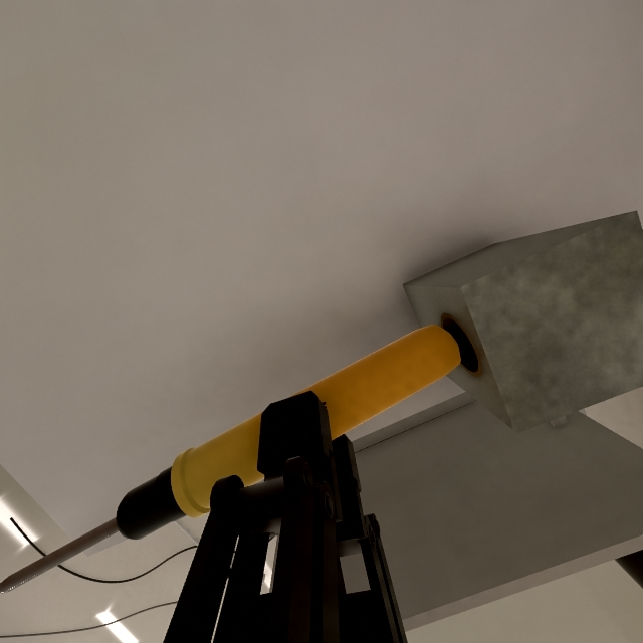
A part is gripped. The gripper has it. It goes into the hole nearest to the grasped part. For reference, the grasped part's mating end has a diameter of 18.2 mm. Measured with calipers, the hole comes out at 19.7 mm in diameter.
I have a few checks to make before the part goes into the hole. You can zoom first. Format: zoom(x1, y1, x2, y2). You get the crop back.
zoom(300, 250, 540, 490)
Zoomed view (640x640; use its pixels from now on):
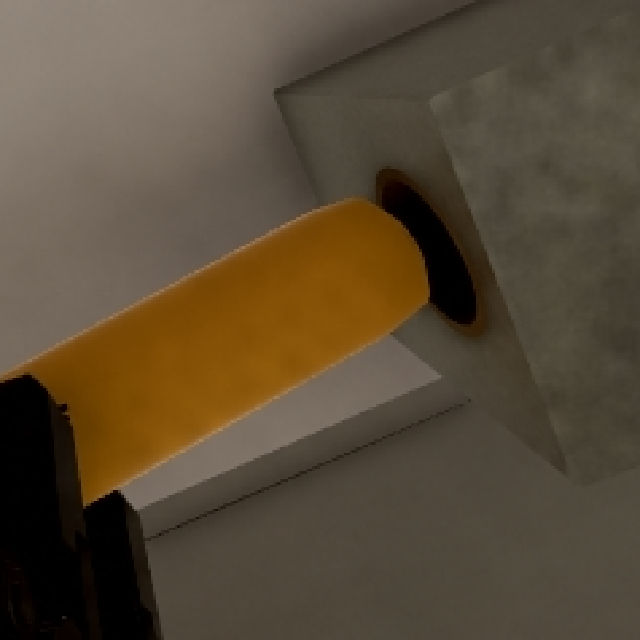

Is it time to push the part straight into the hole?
Not yet. Tilt the part's back end 6° up in the image and 6° away from the camera, pivoting on its leading end. Move the part 2.2 mm down in the image and 2.2 mm toward the camera. Then guide it straight in.

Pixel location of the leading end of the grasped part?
(397, 244)

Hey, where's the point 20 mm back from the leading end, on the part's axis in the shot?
(263, 317)

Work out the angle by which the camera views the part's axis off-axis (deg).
67°

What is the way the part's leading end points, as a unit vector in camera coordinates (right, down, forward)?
[0.88, -0.47, 0.04]

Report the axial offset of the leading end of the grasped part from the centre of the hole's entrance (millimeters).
1.9 mm

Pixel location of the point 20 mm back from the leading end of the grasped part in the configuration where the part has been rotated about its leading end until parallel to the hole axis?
(253, 304)

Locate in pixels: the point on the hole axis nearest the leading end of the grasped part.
(410, 257)

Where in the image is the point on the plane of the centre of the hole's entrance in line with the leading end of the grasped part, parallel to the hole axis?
(411, 238)
